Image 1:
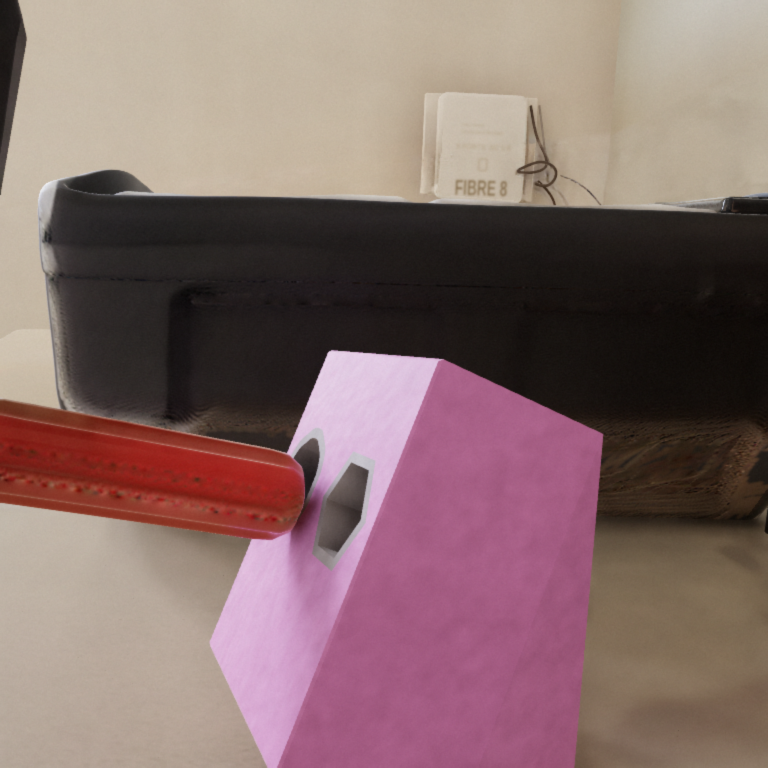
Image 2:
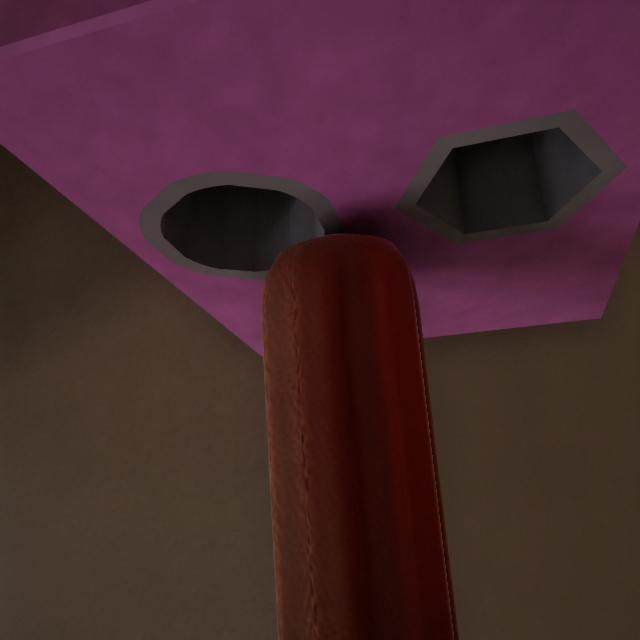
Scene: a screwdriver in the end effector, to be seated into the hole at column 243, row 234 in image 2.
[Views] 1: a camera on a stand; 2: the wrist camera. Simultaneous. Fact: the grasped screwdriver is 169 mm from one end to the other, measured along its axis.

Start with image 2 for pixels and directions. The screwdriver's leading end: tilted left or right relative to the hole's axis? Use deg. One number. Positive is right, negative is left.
-4

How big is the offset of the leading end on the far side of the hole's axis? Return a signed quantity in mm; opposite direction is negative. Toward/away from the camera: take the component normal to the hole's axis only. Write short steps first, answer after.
Image 2: leading end at (334, 242), hole at (243, 234)
Image 1: leading end at (300, 500), hole at (298, 480)
Let g be the gap along the axis, d the offset away from image 2's camera, and s the offset to the right in image 2
s ≈ 10.8 mm
In image 2 it looks 0.2 mm out along the axis: 0.86 g + 0.51 d - 0.05 s = 0.2
In image 1 it looks 3.5 mm across the axis (down is positive): 0.91 d + 0.41 s = 3.5
Solving: g = 1.5 mm, d = -1.0 mm
Final answer: -1.0

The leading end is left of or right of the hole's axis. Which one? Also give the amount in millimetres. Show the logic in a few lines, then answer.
Leading end at (334, 242), hole at (243, 234)
Gap along the axis ≈ 1.4 mm
Pushed straight in, it lands at (334, 232)
Its miss has a component of 90.5 px right
Scale that way ≈ 8.4 px/mm
Offset = 90.5 / 8.4 = 10.8 mm
Final answer: 10.8 mm right

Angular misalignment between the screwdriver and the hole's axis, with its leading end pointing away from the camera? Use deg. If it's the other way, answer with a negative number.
-9
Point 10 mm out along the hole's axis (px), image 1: (255, 464)
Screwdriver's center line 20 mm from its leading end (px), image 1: (202, 484)
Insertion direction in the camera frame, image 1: [0.85, 0.38, 0.36]
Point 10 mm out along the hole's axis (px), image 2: (239, 310)
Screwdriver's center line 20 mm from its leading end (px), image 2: (349, 413)
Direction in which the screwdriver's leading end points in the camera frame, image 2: [-0.08, -0.97, 0.23]
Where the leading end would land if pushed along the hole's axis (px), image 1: (306, 502)

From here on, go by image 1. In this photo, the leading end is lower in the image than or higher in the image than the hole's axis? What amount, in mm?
3.7 mm lower
